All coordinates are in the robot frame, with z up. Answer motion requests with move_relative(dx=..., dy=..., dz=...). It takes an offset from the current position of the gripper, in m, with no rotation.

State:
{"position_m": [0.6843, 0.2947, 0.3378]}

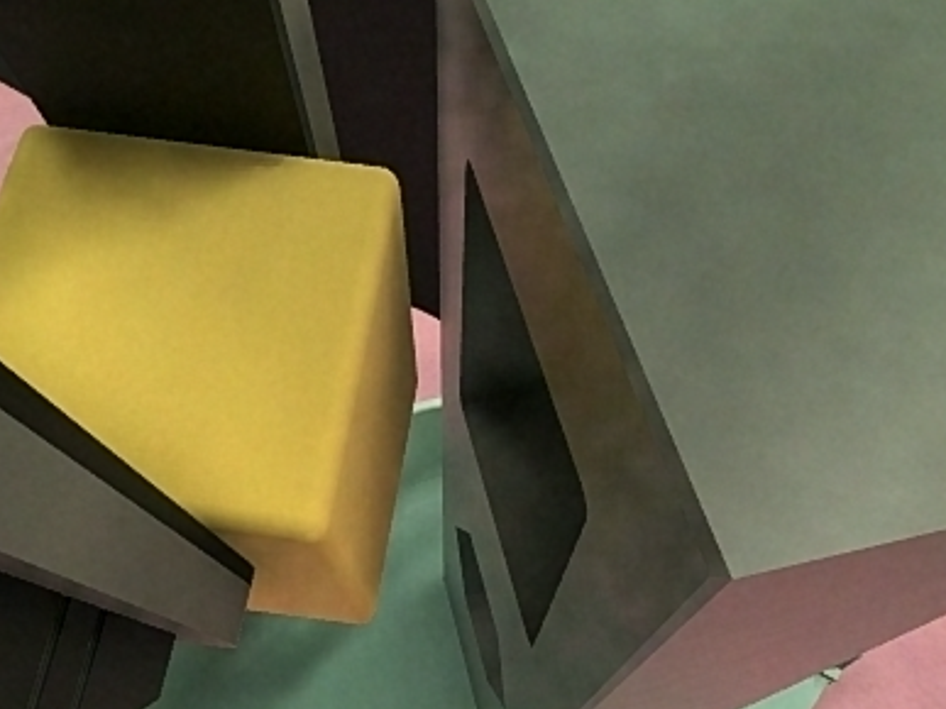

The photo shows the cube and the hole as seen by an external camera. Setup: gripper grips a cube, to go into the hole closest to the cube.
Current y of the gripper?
0.2947 m
